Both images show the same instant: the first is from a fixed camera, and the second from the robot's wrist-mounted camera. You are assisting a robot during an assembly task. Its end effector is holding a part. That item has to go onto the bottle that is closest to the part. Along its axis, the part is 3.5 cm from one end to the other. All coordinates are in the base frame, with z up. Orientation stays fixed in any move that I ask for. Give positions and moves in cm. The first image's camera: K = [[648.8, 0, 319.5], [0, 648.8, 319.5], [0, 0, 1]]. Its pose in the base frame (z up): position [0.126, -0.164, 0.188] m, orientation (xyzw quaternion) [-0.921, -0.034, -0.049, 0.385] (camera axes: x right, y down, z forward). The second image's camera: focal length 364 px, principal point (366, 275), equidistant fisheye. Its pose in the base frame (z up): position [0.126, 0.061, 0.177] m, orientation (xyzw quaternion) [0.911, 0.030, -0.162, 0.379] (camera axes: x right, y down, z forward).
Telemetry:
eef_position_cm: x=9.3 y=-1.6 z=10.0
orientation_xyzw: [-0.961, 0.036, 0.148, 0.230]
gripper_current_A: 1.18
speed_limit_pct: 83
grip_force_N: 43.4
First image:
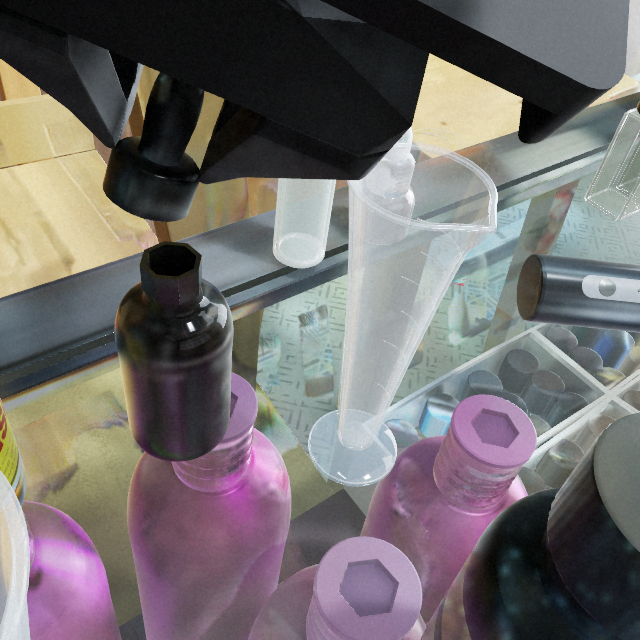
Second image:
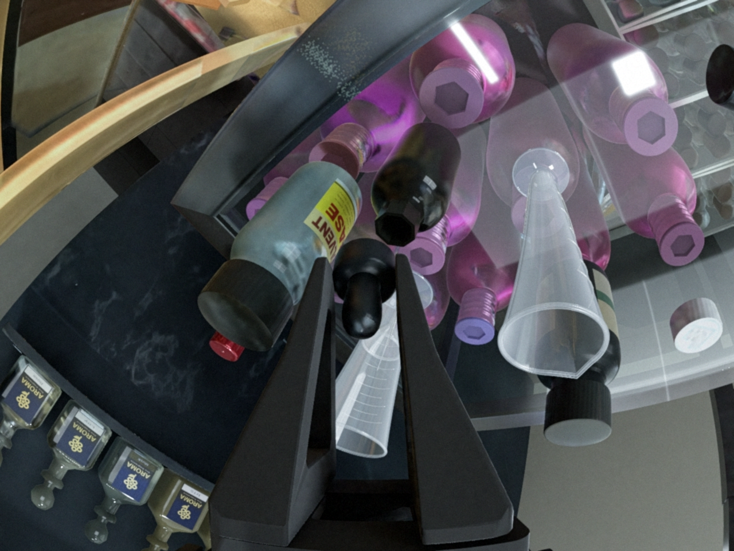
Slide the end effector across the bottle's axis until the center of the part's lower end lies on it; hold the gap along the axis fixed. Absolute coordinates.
x=9.8 y=-1.5 z=10.0
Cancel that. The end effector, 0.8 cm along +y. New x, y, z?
x=9.3 y=-0.8 z=10.0
